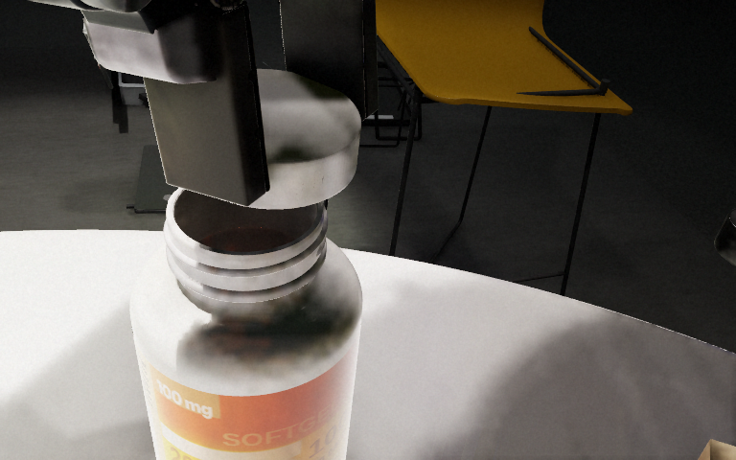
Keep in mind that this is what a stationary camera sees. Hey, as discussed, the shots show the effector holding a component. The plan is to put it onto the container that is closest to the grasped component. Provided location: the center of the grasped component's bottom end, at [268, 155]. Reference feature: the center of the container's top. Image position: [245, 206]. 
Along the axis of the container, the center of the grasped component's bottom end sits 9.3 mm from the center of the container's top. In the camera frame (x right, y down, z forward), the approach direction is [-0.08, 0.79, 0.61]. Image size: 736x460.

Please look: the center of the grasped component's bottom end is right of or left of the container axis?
Right
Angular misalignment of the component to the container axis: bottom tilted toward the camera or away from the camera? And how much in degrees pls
Away, 2°
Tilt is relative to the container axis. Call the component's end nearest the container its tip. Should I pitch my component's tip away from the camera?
No.
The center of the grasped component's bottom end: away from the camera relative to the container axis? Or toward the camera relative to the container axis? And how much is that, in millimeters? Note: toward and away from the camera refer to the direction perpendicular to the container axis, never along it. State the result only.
Away, 7 mm
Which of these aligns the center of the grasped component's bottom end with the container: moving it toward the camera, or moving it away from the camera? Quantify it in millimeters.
Toward, 7 mm
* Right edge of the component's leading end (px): [356, 158]
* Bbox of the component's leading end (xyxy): [176, 109, 356, 210]
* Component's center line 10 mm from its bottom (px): [270, 116]
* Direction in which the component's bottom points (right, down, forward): [-0.14, 0.77, 0.63]
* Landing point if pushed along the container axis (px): [268, 189]
